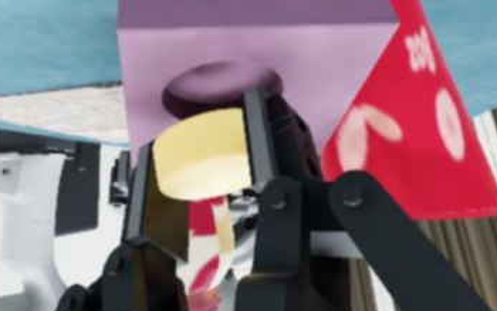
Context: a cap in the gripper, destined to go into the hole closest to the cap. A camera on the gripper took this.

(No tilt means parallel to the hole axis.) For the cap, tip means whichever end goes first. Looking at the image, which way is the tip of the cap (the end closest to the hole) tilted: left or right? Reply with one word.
left
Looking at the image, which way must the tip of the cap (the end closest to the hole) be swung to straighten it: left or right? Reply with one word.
right
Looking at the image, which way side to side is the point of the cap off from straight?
Left
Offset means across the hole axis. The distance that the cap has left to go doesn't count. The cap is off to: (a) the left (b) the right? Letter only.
a
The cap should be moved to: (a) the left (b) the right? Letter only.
b
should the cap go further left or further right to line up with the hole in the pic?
further right
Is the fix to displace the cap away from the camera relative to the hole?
No
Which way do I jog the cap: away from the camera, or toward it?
toward
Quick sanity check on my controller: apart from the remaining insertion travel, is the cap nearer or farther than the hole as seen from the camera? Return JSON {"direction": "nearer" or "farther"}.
{"direction": "farther"}
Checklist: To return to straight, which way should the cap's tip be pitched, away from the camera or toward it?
The tip should be pitched 3.9° away from the camera.
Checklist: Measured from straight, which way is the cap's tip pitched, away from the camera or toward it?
The tip is pitched 3.9° toward the camera.
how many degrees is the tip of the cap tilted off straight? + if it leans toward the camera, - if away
+3.9°
